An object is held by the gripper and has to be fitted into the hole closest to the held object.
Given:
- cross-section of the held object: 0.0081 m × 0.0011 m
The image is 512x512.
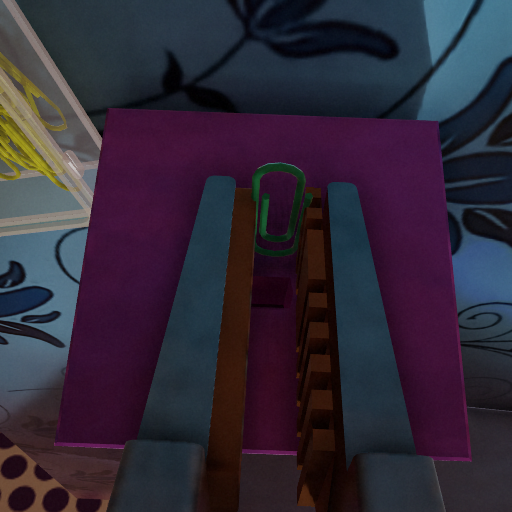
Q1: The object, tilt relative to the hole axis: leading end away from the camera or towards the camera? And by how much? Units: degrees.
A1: 1 degree towards
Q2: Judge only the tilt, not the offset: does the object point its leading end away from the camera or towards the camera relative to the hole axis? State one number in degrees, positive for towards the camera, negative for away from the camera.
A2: 1
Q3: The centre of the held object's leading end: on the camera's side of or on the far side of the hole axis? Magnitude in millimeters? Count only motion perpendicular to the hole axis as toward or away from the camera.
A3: 6 mm to the far side
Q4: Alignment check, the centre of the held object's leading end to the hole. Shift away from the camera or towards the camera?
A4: towards
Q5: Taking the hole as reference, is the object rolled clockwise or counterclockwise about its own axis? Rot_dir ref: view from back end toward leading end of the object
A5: clockwise
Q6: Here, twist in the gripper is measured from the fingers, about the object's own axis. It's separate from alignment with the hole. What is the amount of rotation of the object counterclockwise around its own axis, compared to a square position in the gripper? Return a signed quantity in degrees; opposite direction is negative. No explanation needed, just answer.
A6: -1
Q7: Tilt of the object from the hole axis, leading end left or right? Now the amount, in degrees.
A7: 0 degrees
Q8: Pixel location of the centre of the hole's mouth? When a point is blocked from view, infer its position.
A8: [256, 291]
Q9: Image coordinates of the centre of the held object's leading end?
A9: [273, 254]
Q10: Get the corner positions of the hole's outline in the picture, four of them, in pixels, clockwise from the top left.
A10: [220, 274], [293, 277], [293, 308], [218, 305]
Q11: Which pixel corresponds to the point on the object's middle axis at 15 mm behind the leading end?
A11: [278, 216]
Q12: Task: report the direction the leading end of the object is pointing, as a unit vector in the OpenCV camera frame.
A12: [-0.03, 0.36, 0.93]
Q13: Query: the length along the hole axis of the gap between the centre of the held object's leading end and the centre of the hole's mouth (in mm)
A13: 1
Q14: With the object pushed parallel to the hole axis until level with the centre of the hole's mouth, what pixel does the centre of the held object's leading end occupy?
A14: [272, 257]
